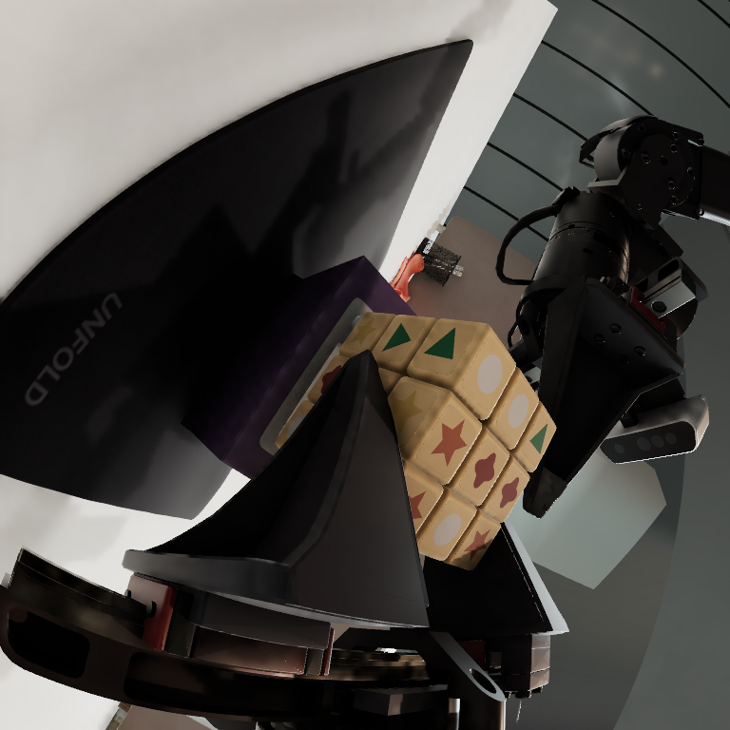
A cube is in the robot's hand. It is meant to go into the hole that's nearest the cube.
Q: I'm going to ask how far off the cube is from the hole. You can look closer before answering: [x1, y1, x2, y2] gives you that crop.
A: [130, 160, 540, 570]
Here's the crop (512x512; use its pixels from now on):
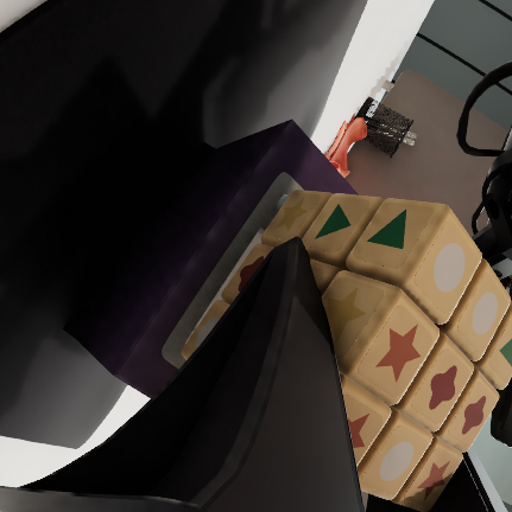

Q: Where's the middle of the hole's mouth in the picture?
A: [298, 318]

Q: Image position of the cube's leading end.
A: [300, 317]

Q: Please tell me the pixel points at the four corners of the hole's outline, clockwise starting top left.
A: [285, 190], [384, 294], [310, 433], [180, 348]

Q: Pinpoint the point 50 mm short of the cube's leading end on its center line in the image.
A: [417, 375]

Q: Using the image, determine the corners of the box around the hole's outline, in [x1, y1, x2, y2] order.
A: [180, 190, 384, 433]

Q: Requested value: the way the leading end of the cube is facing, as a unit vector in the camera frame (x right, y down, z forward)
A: [-0.52, -0.17, 0.84]

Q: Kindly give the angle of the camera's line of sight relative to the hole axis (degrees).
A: 38°

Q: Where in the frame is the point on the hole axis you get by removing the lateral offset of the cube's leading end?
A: [312, 321]

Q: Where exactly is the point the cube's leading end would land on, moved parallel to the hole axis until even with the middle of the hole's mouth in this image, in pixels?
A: [287, 315]

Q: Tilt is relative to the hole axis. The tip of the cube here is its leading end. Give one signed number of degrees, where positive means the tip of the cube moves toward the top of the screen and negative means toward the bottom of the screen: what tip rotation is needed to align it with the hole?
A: -10

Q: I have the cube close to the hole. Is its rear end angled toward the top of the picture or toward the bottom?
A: Bottom

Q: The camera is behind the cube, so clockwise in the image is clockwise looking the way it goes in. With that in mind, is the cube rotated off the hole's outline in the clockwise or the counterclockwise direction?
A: It's rotated off in the counterclockwise direction.

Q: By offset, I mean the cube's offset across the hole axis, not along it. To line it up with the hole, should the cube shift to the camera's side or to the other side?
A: the other side

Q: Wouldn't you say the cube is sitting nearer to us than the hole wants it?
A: Yes

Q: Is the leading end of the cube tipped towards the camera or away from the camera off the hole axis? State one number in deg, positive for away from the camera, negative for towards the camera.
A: 2

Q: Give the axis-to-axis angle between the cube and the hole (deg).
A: 10°
